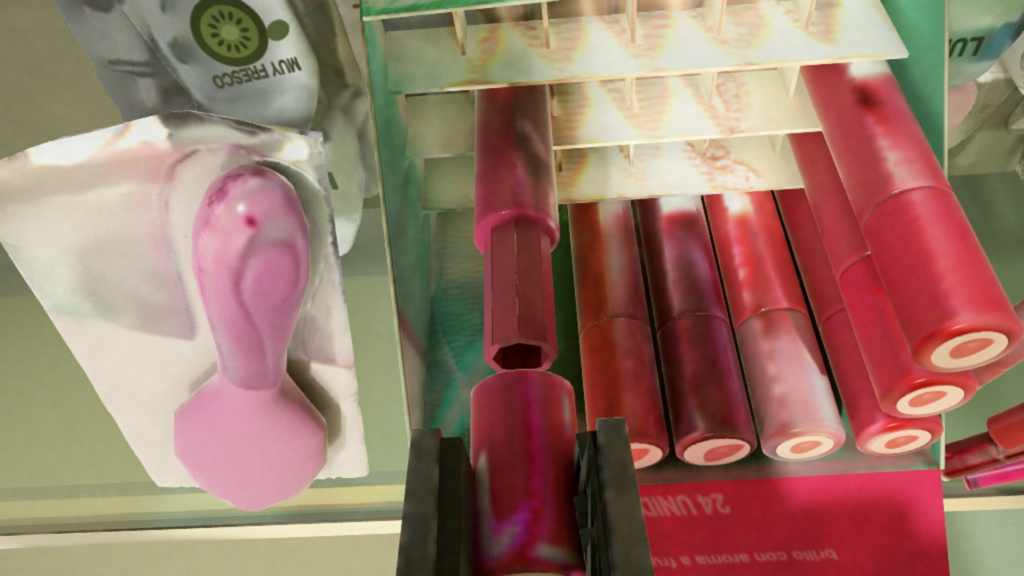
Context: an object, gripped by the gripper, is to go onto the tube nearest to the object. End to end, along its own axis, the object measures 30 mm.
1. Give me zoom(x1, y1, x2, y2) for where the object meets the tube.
zoom(320, 196, 700, 576)
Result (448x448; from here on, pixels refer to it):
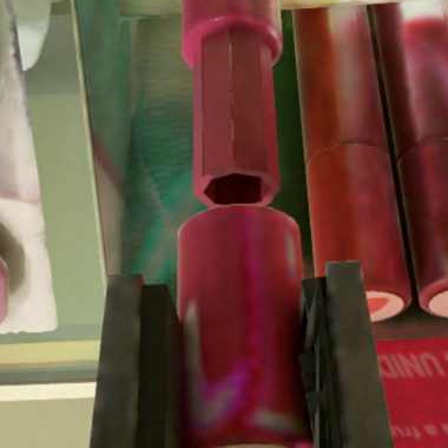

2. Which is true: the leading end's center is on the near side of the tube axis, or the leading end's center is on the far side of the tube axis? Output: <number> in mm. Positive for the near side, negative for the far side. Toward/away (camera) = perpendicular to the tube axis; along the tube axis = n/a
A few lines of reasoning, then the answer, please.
Leading end at (238, 232), tube at (236, 191)
Gap along the axis ≈ 8.7 mm
Pushed straight on, it lands at (236, 178)
Its miss has a component of 12.0 px to the near side
Scale that way ≈ 3.49 px/mm
Offset = 12.0 / 3.49 = 3.4 mm
So: 3.4

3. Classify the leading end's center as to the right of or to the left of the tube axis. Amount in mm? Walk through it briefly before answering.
Leading end at (238, 232), tube at (236, 191)
Gap along the axis ≈ 8.7 mm
Pushed straight on, it lands at (236, 178)
Its miss has a component of 0.7 px right
Scale that way ≈ 6.81 px/mm
Offset = 0.7 / 6.81 = 0.1 mm
So: right, 0.1 mm
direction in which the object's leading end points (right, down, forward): [-0.03, -0.81, 0.58]
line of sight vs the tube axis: 60°
